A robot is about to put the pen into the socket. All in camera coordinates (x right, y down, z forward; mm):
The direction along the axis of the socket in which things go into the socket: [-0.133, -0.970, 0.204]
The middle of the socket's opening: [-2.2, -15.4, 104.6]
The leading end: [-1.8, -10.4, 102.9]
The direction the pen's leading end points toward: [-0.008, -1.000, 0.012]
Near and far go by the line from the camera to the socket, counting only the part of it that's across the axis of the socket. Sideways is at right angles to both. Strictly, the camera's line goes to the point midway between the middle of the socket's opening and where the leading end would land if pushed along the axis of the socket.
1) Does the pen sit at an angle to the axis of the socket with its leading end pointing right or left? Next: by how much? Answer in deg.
7° right
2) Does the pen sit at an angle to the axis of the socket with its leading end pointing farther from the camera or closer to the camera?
closer
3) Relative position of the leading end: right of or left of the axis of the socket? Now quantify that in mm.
0.3 mm left
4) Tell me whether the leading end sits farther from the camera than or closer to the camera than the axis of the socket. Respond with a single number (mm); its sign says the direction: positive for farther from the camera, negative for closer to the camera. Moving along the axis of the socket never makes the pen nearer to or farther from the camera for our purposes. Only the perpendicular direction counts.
-0.6
